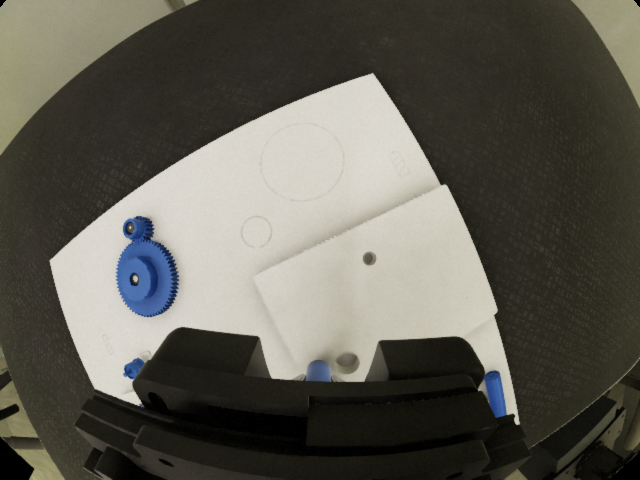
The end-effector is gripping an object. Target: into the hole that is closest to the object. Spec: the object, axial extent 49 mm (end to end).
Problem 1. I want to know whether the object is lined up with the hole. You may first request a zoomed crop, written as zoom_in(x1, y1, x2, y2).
zoom_in(260, 270, 410, 420)
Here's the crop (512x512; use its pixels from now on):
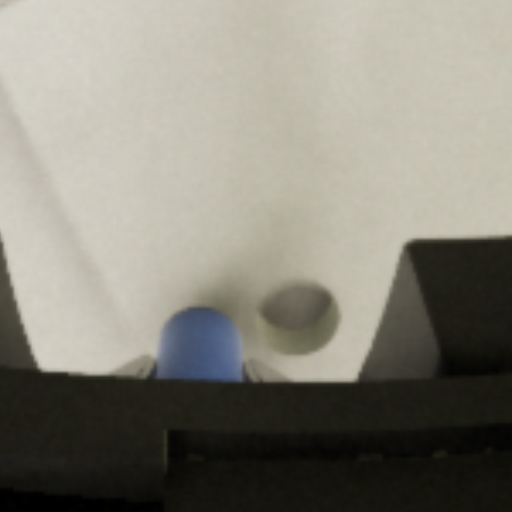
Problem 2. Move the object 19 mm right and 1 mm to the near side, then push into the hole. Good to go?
Yes. It's already straight, so go ahead.
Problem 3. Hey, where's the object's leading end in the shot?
[200, 342]
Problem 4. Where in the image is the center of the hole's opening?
[297, 318]
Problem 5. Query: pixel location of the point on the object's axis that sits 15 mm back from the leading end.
[198, 374]
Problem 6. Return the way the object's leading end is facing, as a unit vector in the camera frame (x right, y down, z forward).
[0.01, 0.07, 1.00]
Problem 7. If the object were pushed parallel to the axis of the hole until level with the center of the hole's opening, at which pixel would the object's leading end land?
[201, 330]
